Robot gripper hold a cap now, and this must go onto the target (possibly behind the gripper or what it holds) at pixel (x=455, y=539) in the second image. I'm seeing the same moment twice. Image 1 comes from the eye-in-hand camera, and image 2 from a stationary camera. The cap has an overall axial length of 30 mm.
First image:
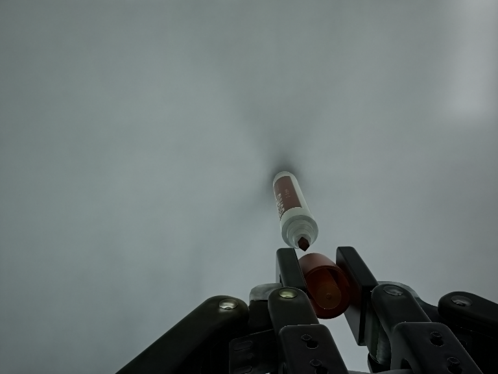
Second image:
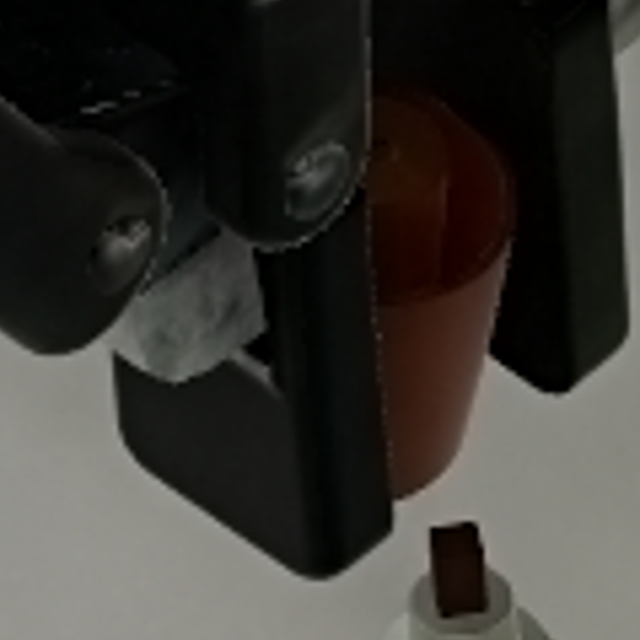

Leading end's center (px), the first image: (314, 274)
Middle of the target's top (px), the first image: (304, 246)
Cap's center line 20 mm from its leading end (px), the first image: (323, 287)
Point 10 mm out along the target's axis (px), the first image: (307, 256)
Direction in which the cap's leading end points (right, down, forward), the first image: [-0.01, -0.04, 1.00]
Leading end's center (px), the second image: (341, 406)
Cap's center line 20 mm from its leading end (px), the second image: (368, 239)
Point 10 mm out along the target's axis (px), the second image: (448, 440)
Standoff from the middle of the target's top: 10.5 mm
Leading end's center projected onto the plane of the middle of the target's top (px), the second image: (349, 510)
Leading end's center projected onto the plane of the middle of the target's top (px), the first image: (310, 262)

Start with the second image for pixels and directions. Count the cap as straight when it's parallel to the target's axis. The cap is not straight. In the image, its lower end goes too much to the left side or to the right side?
left

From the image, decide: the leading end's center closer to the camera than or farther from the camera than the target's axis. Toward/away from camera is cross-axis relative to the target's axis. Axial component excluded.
Farther

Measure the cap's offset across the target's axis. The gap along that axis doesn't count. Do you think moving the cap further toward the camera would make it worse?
No

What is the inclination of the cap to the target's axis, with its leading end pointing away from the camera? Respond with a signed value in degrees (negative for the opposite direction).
10

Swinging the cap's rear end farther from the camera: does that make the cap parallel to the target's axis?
Yes

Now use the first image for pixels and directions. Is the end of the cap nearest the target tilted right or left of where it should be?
left
